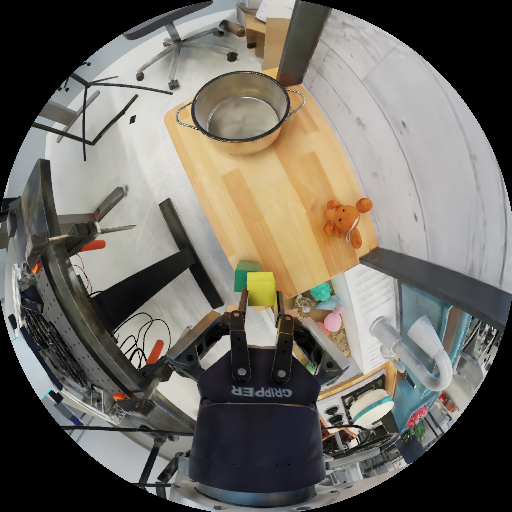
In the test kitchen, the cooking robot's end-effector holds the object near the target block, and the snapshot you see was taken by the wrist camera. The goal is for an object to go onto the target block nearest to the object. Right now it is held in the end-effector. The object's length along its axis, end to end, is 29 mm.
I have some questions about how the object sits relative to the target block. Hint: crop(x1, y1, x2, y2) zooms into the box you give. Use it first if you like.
crop(210, 210, 310, 310)
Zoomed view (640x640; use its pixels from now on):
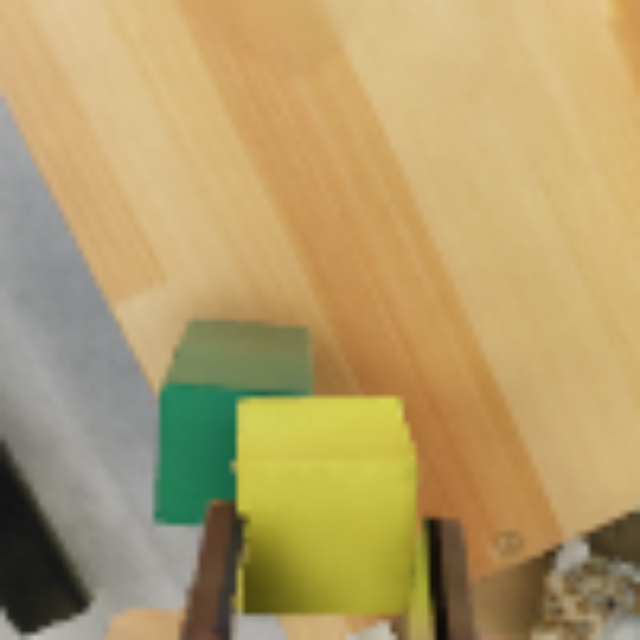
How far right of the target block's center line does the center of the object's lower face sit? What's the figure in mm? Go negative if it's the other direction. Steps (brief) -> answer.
Leading end at (319, 469), target block at (231, 461)
Gap along the axis ≈ 4.4 mm
Pushed straight on, it lands at (318, 460)
Its miss has a component of 86.6 px right
Scale that way ≈ 5.23 px/mm
Offset = 86.6 / 5.23 = 16.6 mm
Answer: +16.6
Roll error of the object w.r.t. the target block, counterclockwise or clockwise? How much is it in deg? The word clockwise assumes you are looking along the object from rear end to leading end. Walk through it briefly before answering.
Across its leading end, its midline runs from (241, 470) to (396, 467)
Matched to the target block, that would run from (241, 463) to (395, 473)
So it's rolled about 5° counterclockwise
Answer: Counterclockwise, 5 deg
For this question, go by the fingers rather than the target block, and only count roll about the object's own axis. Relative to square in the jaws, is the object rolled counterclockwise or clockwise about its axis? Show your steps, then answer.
Across its leading end, its midline runs from (241, 470) to (396, 467)
Square in the fingers, that would run from (241, 463) to (395, 473)
So it's rolled about 6° counterclockwise
Answer: Counterclockwise
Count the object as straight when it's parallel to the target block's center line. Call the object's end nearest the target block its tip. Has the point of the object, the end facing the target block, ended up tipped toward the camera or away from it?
Toward the camera
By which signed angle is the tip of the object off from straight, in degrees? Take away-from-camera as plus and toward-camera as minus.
-4°
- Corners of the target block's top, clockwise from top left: (160, 382), (314, 395), (301, 537), (152, 524)
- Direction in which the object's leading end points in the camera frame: [-0.03, -0.27, 0.96]
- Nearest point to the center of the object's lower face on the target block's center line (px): (230, 469)
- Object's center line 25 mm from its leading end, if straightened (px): (321, 521)
